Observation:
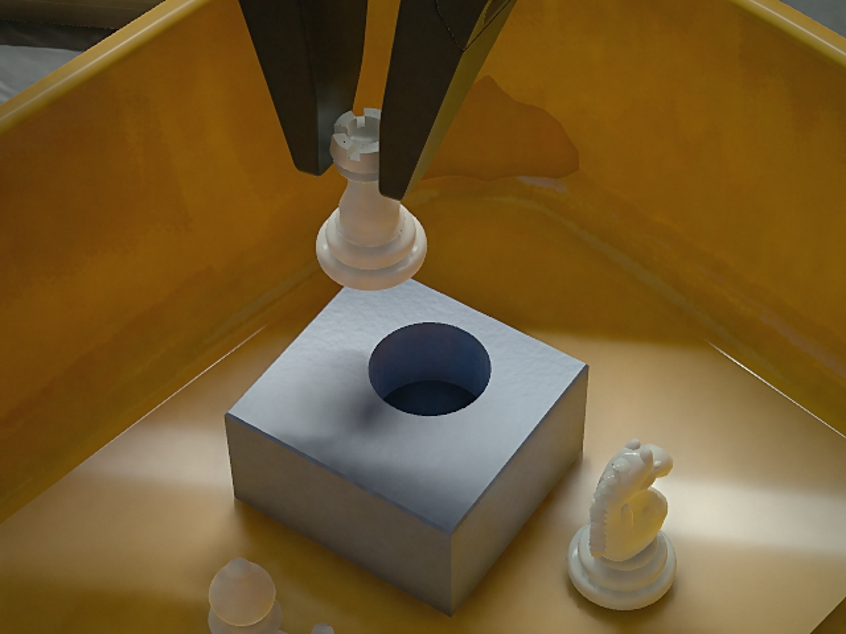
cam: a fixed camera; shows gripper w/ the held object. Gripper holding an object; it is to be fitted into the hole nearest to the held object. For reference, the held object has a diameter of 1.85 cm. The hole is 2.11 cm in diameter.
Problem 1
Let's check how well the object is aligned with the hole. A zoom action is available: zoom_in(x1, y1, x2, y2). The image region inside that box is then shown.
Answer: zoom_in(230, 60, 660, 490)
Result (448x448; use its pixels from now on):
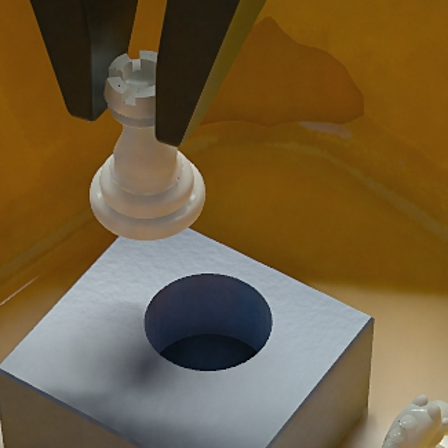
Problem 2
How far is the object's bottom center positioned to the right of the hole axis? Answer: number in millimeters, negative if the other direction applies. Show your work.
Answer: Bottom at (147, 201), hole at (208, 321)
Gap along the axis ≈ 18.8 mm
Pushed straight in, it lands at (151, 278)
Its miss has a component of 55.9 px to the left
Scale that way ≈ 6.04 px/mm
Offset = 55.9 / 6.04 = 9.3 mm
Final answer: -9.3
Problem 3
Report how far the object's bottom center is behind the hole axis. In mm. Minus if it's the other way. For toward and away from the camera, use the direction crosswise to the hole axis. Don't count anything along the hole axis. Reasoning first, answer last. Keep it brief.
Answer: Bottom at (147, 201), hole at (208, 321)
Gap along the axis ≈ 18.8 mm
Pushed straight in, it lands at (151, 278)
Its miss has a component of 44.4 px away from the viewer
Scale that way ≈ 4.56 px/mm
Offset = 44.4 / 4.56 = 9.7 mm
Final answer: 9.7
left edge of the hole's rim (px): (143, 323)
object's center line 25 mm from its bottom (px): (142, 89)
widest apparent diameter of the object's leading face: 115 px
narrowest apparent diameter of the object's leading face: 83 px
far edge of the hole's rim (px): (206, 273)
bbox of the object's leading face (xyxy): [90, 160, 205, 243]
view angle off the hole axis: 40°
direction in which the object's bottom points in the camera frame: [0.02, 0.66, 0.75]
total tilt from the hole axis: 0°
